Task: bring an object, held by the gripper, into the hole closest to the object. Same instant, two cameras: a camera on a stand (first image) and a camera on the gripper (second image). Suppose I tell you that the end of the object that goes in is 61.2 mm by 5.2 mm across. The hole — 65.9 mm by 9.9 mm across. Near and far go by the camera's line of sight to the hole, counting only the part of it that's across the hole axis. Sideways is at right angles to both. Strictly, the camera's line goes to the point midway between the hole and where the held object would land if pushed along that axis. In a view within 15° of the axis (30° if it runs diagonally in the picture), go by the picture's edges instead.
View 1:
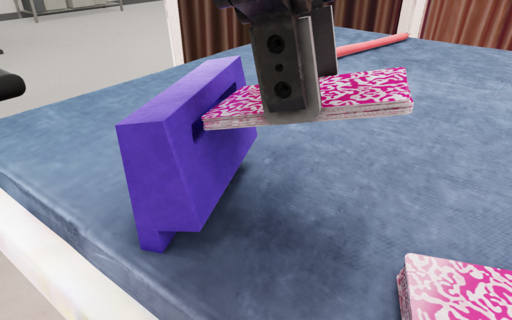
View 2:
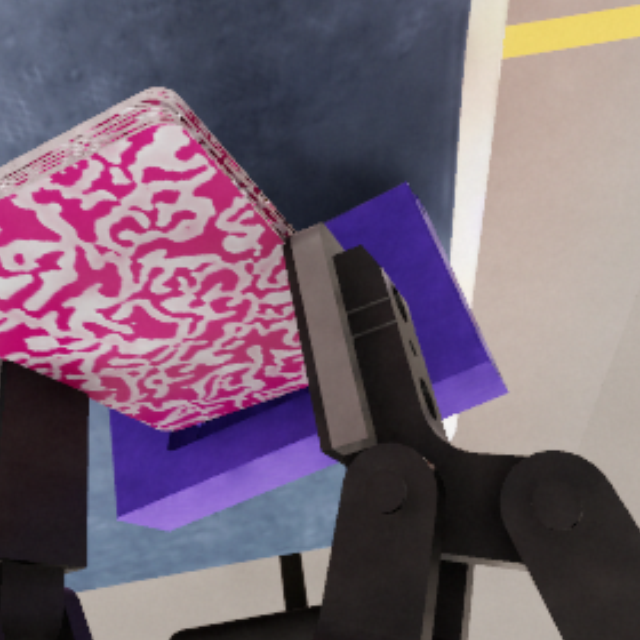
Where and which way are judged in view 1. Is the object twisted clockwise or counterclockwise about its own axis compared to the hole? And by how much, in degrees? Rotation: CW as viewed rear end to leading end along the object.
clockwise, 4°

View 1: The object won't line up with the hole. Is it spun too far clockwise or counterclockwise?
It's spun 4° too far clockwise.

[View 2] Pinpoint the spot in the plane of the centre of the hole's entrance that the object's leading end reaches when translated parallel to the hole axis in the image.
(283, 393)

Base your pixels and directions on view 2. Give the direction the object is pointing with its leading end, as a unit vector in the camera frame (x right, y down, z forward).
[0.42, 0.44, 0.79]

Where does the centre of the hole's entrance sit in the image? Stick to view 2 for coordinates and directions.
(275, 387)

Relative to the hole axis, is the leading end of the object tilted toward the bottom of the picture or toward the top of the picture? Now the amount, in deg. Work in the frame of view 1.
0°

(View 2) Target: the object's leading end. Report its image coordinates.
(275, 388)

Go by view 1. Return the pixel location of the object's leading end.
(222, 105)

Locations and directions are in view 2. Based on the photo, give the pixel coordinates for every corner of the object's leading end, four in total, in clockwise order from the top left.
(178, 413), (380, 340), (386, 360), (179, 433)

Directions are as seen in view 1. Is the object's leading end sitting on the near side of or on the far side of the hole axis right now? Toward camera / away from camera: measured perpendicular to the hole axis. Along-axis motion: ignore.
near side

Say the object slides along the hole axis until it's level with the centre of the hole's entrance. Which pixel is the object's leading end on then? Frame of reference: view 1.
(215, 106)

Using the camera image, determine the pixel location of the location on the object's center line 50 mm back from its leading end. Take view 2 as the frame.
(152, 305)

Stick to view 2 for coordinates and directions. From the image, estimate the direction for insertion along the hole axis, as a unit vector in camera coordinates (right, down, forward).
[0.43, 0.44, 0.79]

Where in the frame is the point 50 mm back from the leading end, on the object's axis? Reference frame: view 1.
(319, 95)

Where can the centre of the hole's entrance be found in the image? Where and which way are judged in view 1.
(217, 109)

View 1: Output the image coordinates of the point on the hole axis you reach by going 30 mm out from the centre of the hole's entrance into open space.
(272, 103)

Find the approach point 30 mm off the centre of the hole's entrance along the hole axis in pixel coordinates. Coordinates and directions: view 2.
(210, 345)
